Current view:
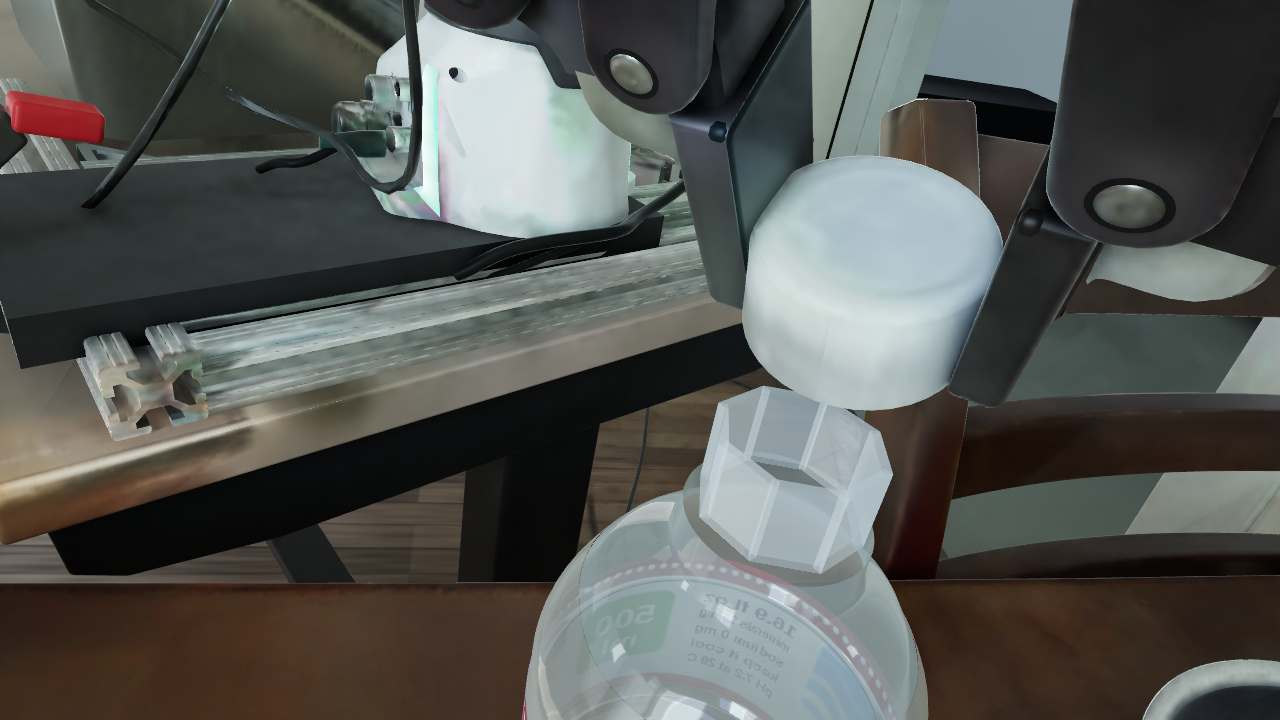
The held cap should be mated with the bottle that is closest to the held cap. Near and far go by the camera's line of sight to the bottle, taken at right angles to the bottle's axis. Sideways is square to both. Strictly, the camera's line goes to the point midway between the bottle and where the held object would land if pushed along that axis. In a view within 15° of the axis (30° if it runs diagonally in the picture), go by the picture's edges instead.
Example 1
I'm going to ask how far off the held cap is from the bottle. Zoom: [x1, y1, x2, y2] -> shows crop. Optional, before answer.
[680, 100, 1170, 590]
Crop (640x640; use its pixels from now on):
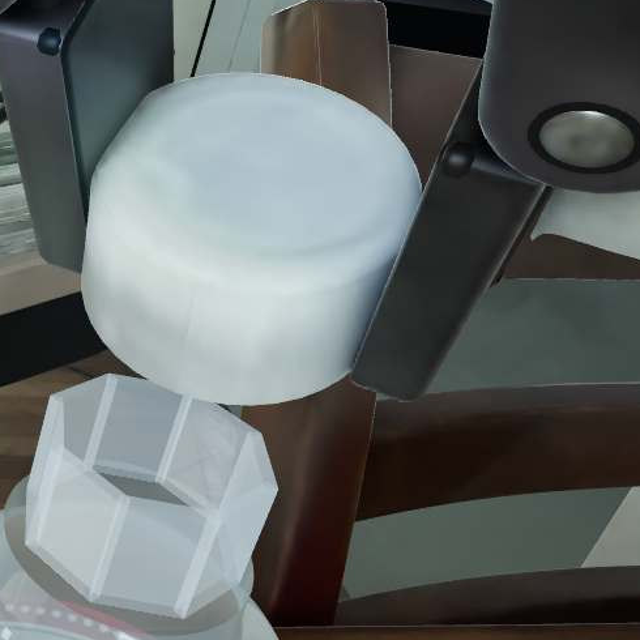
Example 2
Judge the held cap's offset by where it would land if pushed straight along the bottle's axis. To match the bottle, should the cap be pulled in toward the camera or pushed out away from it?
Pulled in
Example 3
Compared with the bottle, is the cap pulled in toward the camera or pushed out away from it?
Pushed out
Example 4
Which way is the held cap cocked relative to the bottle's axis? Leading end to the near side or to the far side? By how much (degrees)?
Far side, 23°
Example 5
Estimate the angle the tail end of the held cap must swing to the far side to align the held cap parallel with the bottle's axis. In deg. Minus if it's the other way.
23
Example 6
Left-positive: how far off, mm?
-1 mm
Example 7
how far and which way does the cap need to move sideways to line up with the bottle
1 mm left
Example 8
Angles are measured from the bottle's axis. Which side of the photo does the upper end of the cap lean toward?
The left.
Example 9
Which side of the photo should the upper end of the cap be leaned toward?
The right.
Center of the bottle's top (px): x=161, y=440
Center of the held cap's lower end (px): x=227, y=288
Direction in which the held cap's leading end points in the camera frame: [0.06, 0.63, 0.77]
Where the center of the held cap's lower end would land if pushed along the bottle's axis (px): x=189, y=401
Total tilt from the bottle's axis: 23°
